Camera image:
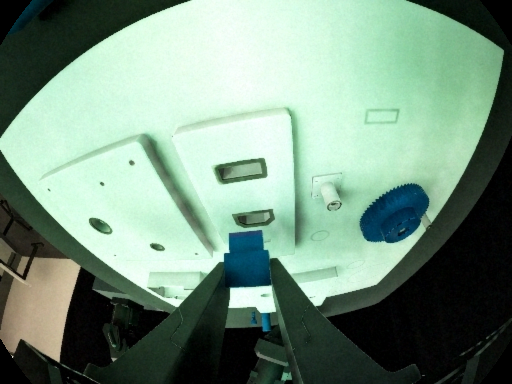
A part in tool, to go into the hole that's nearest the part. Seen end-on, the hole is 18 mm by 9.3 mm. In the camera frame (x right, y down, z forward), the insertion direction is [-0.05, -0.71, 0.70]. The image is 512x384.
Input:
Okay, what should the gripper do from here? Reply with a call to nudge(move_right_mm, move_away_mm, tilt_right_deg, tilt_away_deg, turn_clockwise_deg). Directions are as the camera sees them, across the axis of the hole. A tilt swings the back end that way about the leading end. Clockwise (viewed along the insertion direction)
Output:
nudge(4.4, 9.7, -1, -16, 1)
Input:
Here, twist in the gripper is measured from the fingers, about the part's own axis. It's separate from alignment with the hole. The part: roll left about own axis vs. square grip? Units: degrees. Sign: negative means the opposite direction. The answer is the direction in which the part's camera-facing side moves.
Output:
2
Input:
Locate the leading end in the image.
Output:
(246, 233)
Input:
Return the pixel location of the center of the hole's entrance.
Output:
(254, 219)
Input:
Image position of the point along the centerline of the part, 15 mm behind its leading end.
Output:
(248, 263)
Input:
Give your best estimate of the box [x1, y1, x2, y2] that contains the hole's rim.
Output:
[237, 213, 269, 224]
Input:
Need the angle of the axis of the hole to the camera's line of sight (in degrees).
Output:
53
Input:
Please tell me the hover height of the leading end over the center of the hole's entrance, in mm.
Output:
16
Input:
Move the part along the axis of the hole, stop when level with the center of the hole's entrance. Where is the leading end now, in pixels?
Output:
(246, 209)
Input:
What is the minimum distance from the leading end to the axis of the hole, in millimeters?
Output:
11
